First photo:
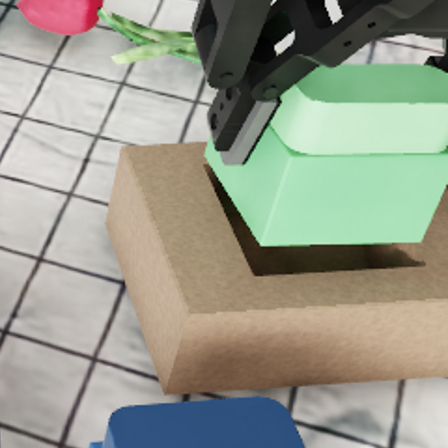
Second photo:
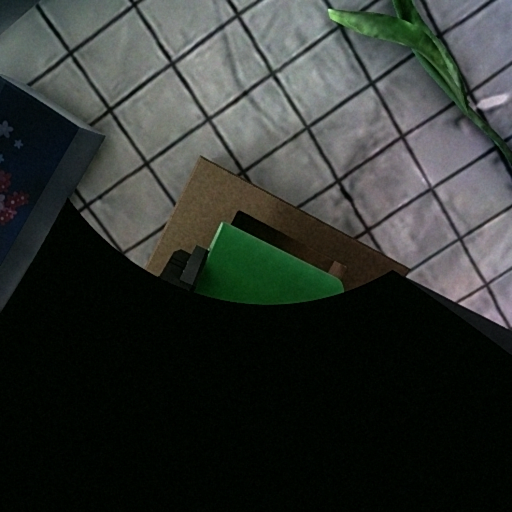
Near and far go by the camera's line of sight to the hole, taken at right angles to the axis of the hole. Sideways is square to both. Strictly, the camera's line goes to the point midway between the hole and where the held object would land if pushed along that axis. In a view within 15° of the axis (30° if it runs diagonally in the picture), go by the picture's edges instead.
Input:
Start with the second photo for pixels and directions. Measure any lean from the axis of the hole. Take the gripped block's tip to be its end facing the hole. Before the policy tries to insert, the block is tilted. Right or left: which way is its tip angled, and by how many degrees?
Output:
Left, 6 degrees

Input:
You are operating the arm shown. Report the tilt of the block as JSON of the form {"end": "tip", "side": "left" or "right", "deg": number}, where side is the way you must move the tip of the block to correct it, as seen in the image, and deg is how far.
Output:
{"end": "tip", "side": "right", "deg": 6}

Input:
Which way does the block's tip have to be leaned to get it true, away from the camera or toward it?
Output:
Toward

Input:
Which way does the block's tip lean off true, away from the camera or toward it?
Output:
Away

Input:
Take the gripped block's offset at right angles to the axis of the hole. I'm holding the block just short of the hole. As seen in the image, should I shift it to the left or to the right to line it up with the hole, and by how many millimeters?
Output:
To the right, 7.9 mm

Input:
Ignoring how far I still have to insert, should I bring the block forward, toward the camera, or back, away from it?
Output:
I should bring it forward.

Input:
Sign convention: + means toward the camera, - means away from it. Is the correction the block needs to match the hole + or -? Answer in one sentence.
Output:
The correction is +.

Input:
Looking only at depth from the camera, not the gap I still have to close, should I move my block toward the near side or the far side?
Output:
Toward the near side.
